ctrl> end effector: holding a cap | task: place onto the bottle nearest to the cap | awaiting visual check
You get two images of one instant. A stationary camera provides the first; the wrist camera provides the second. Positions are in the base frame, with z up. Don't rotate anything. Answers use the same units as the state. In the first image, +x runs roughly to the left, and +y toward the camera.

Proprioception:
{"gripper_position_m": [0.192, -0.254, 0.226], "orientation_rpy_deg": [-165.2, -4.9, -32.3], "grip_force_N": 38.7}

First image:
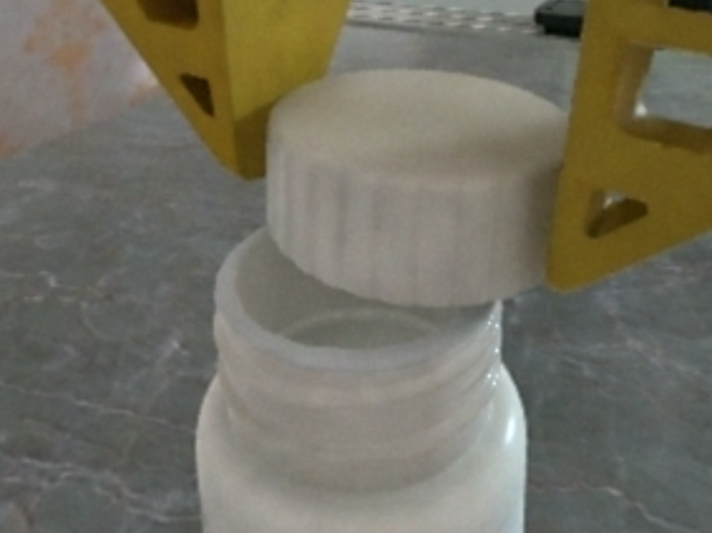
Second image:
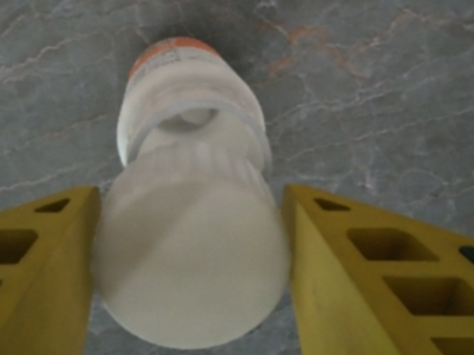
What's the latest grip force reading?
38.7 N

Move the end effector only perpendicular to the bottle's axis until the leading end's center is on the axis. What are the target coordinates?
[0.201, -0.245, 0.226]
